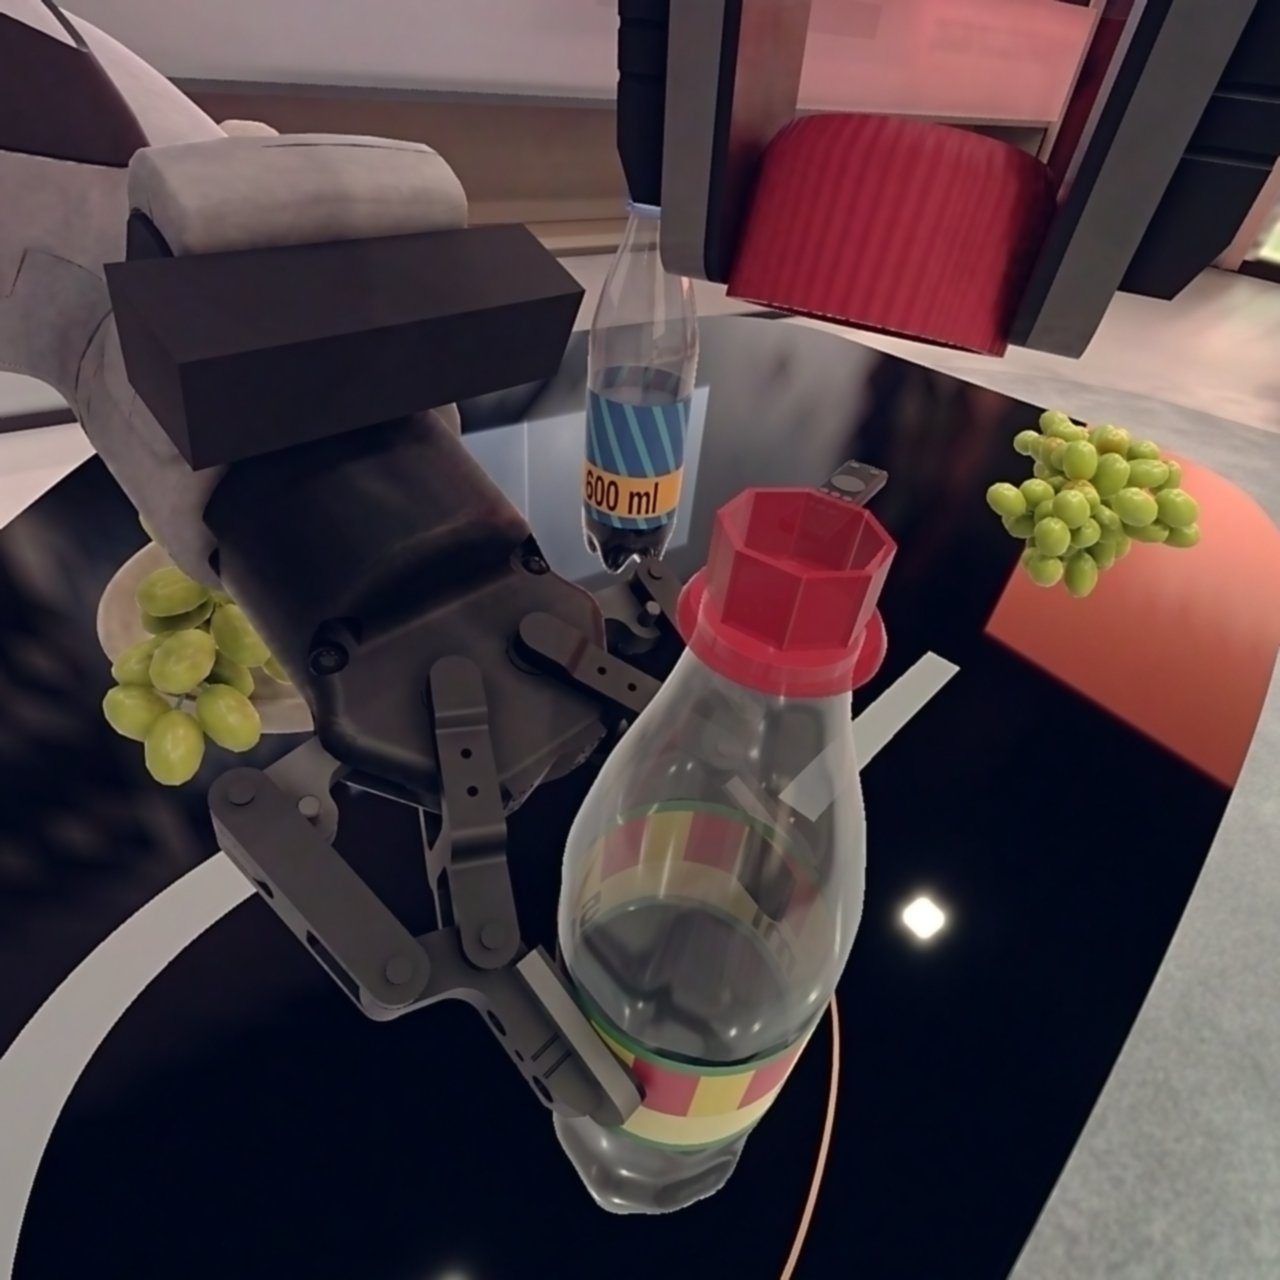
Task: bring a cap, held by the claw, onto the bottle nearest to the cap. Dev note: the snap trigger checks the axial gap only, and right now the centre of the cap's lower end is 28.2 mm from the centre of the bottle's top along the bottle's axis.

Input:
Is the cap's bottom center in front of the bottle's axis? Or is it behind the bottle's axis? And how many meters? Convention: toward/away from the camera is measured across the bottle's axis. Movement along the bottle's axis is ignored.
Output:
0.0047 m in front
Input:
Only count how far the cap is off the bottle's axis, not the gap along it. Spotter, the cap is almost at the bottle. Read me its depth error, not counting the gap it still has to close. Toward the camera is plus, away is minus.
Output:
+4.7 mm
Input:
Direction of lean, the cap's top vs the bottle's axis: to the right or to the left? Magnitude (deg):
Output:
2° right
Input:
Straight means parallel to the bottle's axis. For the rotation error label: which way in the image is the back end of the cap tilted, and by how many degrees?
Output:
Right, 2°
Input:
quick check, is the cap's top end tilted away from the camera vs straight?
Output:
yes
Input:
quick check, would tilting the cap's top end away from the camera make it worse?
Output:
yes
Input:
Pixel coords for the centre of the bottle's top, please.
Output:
[805, 528]
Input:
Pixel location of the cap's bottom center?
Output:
[859, 326]
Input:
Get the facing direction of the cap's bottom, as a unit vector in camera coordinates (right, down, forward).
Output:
[-0.20, 0.89, 0.41]
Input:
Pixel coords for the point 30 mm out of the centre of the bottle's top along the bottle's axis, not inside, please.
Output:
[866, 299]
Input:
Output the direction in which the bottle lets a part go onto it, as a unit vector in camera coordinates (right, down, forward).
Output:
[-0.09, 0.77, 0.64]
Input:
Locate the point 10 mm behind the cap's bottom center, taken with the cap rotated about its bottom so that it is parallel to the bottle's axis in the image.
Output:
[887, 224]
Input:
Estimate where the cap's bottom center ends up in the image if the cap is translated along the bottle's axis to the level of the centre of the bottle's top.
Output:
[801, 544]
